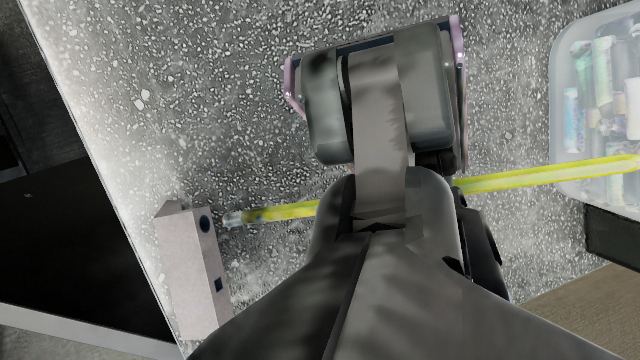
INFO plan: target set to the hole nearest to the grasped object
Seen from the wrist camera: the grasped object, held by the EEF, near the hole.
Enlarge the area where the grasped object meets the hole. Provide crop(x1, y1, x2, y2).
crop(160, 150, 310, 300)
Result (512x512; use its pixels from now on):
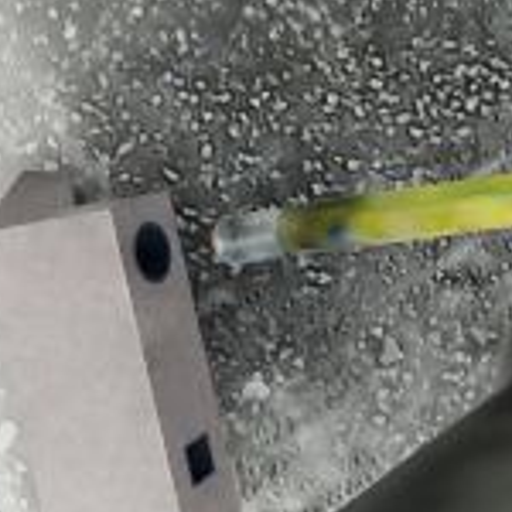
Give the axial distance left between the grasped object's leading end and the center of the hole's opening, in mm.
16.1 mm
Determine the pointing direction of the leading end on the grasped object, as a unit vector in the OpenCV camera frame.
[-0.95, 0.15, 0.26]
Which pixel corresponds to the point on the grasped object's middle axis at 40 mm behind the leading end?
[468, 208]
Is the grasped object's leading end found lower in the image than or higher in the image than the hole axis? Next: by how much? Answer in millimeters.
lower, 0.4 mm
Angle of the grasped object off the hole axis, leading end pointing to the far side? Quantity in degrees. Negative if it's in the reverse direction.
-2
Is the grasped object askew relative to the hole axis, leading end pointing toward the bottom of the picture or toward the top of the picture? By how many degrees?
up, 1°
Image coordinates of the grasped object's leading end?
[222, 243]
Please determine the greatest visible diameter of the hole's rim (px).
55 px
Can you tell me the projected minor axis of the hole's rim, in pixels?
33 px
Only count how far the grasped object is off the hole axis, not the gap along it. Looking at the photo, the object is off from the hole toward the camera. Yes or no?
Yes
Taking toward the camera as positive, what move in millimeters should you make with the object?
-5.5 mm
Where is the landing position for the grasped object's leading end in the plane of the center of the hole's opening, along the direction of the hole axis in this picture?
[132, 258]
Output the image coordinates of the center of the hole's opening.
[152, 252]
